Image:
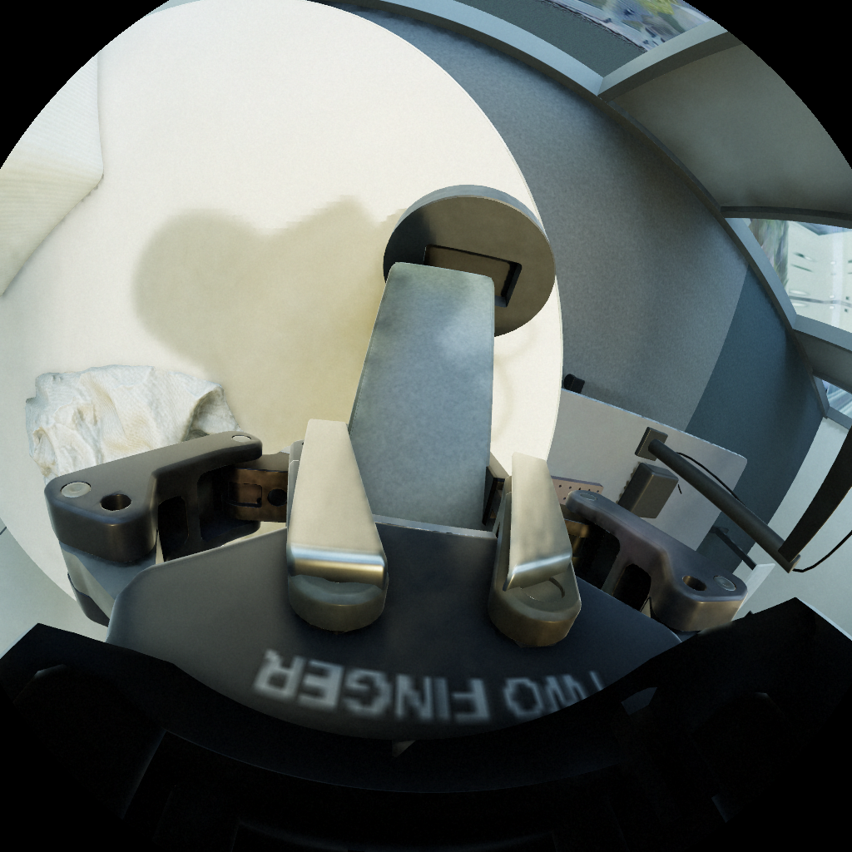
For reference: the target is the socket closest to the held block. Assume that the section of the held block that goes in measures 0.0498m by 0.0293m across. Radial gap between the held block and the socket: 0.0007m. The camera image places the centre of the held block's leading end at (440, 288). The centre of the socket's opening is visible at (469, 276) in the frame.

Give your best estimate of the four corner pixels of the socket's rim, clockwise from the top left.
(426, 243), (523, 264), (506, 308), (418, 290)
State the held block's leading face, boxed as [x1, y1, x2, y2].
[395, 259, 491, 314]
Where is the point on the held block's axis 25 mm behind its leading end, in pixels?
(435, 323)
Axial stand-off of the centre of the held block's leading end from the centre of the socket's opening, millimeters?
13.8 mm
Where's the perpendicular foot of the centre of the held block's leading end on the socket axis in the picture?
(469, 290)
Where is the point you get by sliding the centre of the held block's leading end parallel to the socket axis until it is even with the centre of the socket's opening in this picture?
(442, 274)
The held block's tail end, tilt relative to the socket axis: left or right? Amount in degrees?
1 degree left
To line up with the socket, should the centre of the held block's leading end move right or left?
right
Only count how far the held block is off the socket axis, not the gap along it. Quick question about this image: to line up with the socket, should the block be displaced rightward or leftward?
It should be displaced rightward.
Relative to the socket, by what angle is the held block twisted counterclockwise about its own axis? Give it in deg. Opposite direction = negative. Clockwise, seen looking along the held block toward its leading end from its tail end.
1
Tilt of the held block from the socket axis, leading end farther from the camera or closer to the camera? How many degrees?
8 degrees closer
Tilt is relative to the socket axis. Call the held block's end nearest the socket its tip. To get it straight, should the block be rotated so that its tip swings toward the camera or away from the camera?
Away from the camera
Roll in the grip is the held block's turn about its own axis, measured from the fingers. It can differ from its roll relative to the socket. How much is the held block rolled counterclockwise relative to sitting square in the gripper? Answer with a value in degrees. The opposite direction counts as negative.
3
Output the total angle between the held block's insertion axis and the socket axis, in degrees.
8
